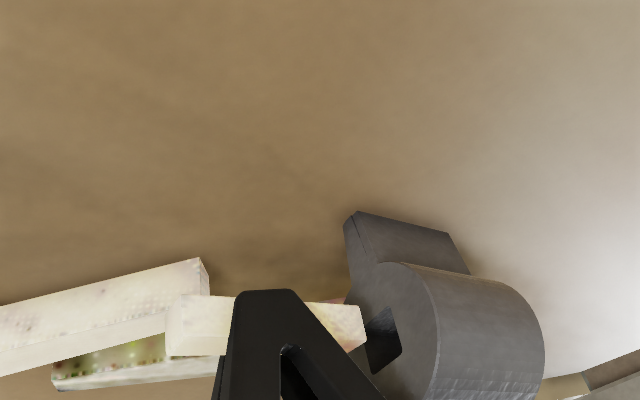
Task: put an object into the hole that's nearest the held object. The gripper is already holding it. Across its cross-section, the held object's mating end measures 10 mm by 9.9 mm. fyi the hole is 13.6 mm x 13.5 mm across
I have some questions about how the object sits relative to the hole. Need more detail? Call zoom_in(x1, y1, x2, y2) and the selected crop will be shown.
zoom_in(290, 230, 460, 400)
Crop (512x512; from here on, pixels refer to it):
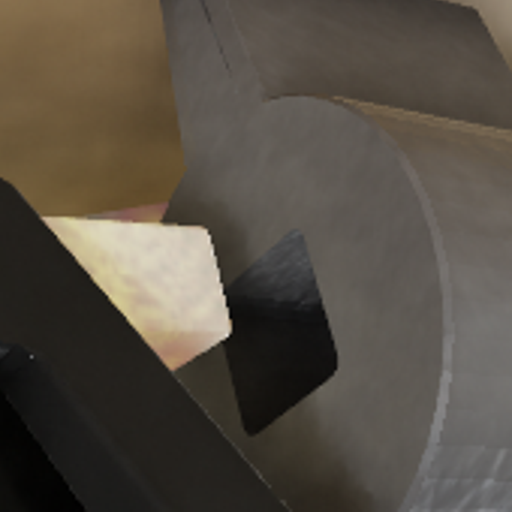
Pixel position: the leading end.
x=197, y=299
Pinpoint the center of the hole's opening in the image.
x=273, y=332
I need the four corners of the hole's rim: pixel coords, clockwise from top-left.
x=211, y=296, x=299, y=223, x=343, y=372, x=246, y=441
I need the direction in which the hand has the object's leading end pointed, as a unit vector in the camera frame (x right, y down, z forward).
[0.86, 0.14, 0.49]
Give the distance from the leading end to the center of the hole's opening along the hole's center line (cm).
0.70
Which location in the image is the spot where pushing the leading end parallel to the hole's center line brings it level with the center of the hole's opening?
x=262, y=306
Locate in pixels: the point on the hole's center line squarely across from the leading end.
x=207, y=325
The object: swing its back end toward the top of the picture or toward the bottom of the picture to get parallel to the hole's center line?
up
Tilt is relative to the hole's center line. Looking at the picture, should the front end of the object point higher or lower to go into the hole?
lower
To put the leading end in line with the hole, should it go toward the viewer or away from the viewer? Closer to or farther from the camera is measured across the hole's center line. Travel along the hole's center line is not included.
toward
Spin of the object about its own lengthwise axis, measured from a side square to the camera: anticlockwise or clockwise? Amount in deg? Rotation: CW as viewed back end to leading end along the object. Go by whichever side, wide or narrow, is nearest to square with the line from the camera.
24° anticlockwise
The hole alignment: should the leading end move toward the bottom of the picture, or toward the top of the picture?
down
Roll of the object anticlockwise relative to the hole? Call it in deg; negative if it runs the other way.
-4
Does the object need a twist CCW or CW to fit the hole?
It needs a 4° twist CCW.
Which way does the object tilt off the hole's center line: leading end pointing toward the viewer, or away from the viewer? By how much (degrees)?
2° toward
